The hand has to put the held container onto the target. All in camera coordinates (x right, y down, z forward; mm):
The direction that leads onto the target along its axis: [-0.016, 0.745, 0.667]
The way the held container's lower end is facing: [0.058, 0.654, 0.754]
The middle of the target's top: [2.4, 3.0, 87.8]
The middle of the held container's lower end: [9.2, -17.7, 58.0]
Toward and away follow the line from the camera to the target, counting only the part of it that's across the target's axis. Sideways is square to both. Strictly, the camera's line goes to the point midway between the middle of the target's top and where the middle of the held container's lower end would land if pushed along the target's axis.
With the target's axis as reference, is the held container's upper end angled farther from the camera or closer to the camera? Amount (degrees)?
7.7° closer

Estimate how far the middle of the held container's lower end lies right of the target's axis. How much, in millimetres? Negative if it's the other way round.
7.1

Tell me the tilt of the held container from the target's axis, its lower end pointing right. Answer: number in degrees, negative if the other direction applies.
3.4

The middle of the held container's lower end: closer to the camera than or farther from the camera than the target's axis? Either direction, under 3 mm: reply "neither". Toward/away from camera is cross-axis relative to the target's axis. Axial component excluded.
closer
